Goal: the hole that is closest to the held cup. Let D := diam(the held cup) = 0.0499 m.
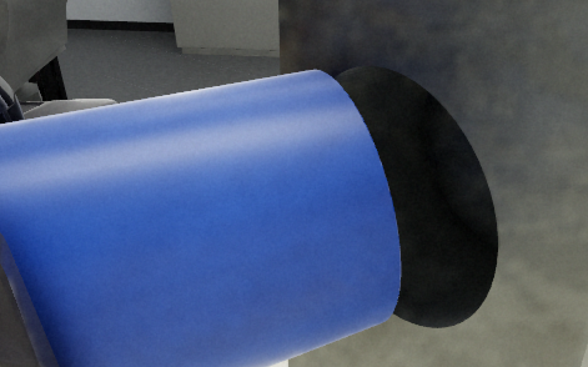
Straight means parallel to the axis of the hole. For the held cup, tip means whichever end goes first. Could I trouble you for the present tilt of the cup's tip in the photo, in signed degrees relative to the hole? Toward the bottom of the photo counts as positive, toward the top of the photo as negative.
+7°
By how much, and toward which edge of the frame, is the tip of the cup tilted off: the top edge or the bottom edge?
7° toward the bottom edge
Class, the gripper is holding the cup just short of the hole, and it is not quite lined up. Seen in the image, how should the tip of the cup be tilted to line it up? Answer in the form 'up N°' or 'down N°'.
up 7°
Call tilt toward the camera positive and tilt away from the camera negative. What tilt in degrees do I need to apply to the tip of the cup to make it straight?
-14°
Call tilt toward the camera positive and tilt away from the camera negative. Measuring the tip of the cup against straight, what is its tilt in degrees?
+14°
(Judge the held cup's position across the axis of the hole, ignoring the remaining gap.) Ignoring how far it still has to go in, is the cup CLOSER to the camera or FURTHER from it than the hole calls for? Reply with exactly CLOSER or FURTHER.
FURTHER
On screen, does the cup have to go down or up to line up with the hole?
Down
